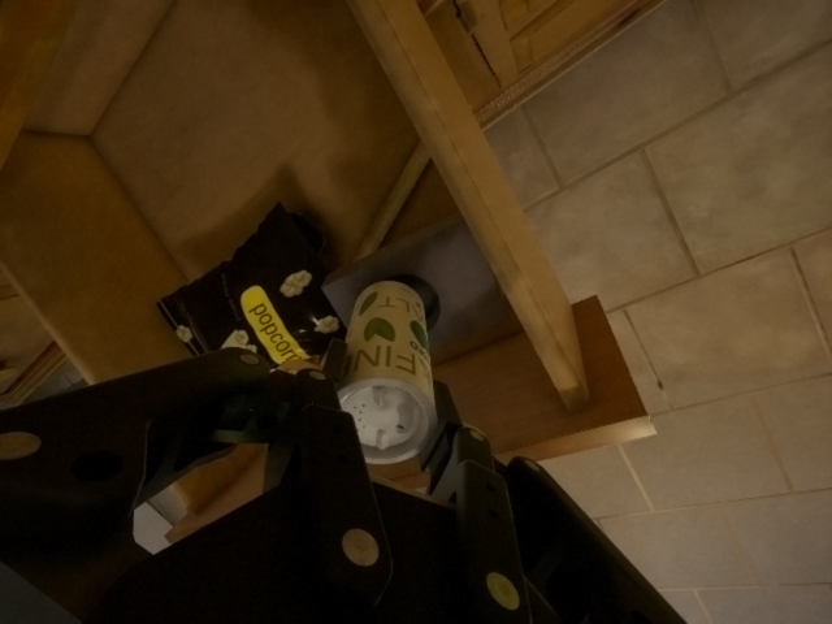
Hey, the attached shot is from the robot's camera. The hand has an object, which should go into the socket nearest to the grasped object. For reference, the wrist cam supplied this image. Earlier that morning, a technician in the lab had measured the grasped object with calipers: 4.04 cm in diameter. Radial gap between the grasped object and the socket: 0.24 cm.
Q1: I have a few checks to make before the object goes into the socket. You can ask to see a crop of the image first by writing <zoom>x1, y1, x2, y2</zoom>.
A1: <zoom>220, 220, 480, 480</zoom>
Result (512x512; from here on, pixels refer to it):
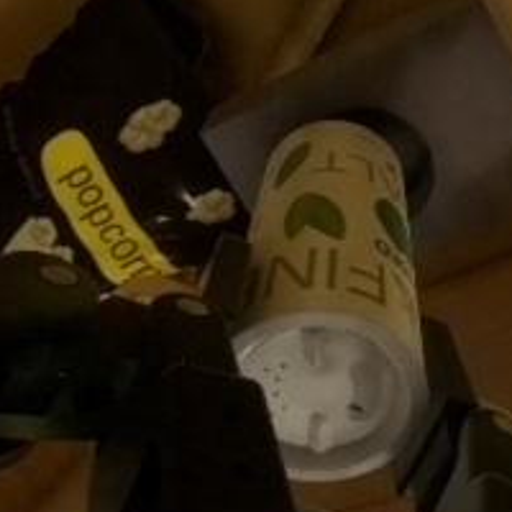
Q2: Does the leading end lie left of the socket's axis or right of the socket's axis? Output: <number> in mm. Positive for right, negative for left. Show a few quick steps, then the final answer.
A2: Leading end at [334, 181], socket at [362, 176]
Gap along the axis ≈ 9.2 mm
Pushed straight in, it lands at [335, 168]
Its miss has a component of 26.9 px left
Scale that way ≈ 3.23 px/mm
Offset = 26.9 / 3.23 = 8.3 mm
Answer: -8.3
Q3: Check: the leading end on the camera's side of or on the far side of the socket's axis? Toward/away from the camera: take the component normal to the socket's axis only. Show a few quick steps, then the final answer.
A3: Leading end at [334, 181], socket at [362, 176]
Gap along the axis ≈ 9.2 mm
Pushed straight in, it lands at [335, 168]
Its miss has a component of 7.5 px towards the camera
Scale that way ≈ 2.94 px/mm
Offset = 7.5 / 2.94 = 2.6 mm
Answer: Camera's side
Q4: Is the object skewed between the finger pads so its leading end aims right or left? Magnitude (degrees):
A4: Left, 1°
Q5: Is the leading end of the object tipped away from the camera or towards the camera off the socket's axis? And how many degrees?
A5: Towards, 1°
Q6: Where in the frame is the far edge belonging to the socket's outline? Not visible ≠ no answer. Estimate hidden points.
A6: [361, 239]
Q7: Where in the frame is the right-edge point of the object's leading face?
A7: [401, 182]
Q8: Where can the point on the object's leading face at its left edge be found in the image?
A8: [267, 180]
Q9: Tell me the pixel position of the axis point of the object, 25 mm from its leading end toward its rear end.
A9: [331, 222]
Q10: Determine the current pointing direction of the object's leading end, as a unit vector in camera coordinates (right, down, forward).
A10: [-0.03, -0.44, 0.90]
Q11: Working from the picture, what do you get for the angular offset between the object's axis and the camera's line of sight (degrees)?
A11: 26°
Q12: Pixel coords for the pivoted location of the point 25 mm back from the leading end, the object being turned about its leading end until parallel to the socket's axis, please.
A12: [332, 221]
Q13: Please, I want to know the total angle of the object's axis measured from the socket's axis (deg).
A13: 1°
